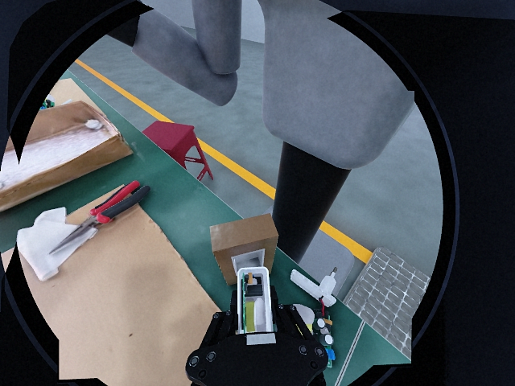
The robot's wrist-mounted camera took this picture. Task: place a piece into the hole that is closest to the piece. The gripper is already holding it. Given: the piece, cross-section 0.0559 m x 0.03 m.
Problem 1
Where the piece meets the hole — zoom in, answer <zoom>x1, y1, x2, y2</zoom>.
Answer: <zoom>180, 220, 320, 360</zoom>
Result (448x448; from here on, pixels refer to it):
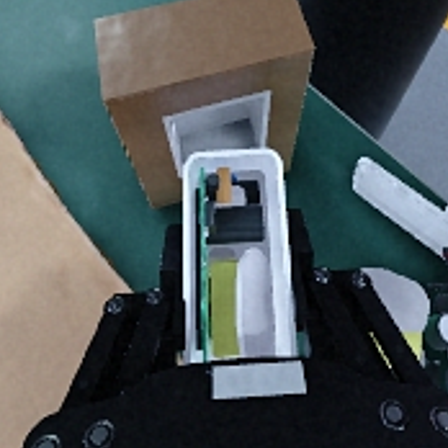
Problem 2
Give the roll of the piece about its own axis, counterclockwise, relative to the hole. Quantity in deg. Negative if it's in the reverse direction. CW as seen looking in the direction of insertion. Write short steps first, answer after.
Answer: Across its leading end, its midline runs from (192, 161) to (270, 157)
Matched to the hole, that would run from (192, 161) to (270, 157)
So it's rolled about 0°
So: 0
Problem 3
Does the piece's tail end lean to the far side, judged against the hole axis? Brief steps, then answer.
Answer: If it were straight, the piece would be seen about 73° from end-on
It's seen about 85° from end-on
Its tail end leans 85 - 73 = 12° to the far side, so its leading end points to the near side
So: Yes
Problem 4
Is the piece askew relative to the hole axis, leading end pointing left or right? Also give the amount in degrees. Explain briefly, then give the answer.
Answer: Leading end at (231, 159)
50 mm back along its center line: (238, 336)
If it were straight, that would be at (272, 330)
The difference has a component of 35.1 px left
At about 3.39 px/mm, that's 35.1 / 3.39 = 10.4 mm
Its tail end leans asin(10.4 / 50) = 12° that way, so its leading end points right
So: 12 deg right
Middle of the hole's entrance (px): (220, 139)
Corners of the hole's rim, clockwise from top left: (170, 120), (264, 96), (259, 153), (184, 174)
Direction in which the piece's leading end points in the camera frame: [-0.06, -0.87, 0.48]
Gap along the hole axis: 7.8 mm
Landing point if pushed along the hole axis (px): (226, 137)
